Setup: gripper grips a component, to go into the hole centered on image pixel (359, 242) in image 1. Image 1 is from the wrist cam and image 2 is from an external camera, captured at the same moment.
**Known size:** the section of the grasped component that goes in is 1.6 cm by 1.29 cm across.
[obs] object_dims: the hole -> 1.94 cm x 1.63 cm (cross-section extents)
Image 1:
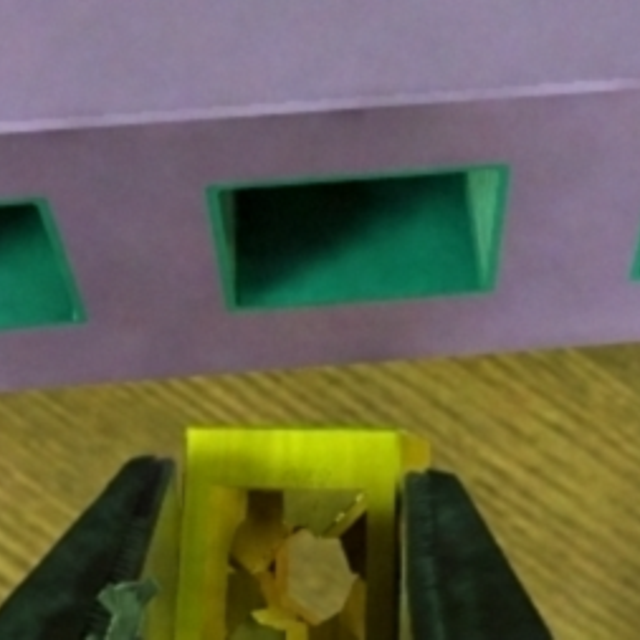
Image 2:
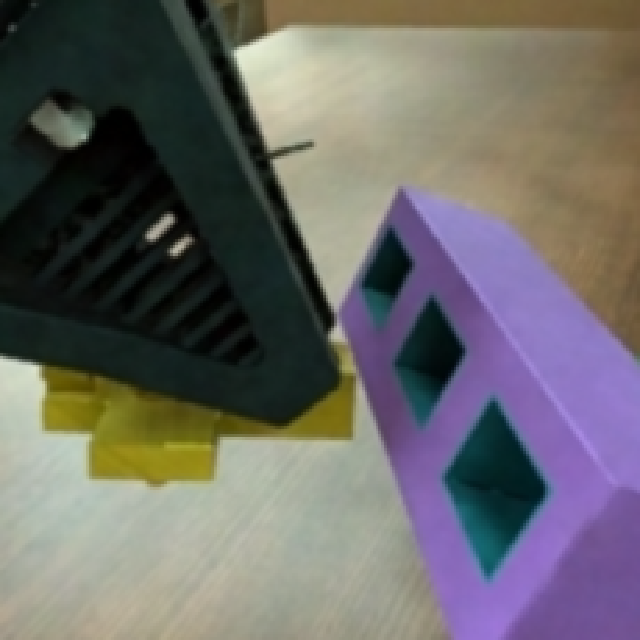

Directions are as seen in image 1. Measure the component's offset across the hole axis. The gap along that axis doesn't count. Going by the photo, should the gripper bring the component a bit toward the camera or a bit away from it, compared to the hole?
A bit toward the camera, 13.1 mm.
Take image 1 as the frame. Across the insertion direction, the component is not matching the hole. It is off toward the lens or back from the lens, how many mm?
Back from the lens, 13.1 mm.
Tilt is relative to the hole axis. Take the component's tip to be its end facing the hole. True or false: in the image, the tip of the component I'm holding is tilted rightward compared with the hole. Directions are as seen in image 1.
True
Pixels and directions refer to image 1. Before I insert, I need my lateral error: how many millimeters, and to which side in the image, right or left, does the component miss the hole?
4.5 mm, left
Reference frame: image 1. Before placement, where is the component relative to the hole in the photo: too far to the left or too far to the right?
It's too far to the left.
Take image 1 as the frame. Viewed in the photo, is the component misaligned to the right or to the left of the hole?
Left
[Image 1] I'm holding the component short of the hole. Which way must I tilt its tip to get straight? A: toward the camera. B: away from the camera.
B
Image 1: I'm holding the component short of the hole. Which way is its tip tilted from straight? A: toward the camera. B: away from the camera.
A
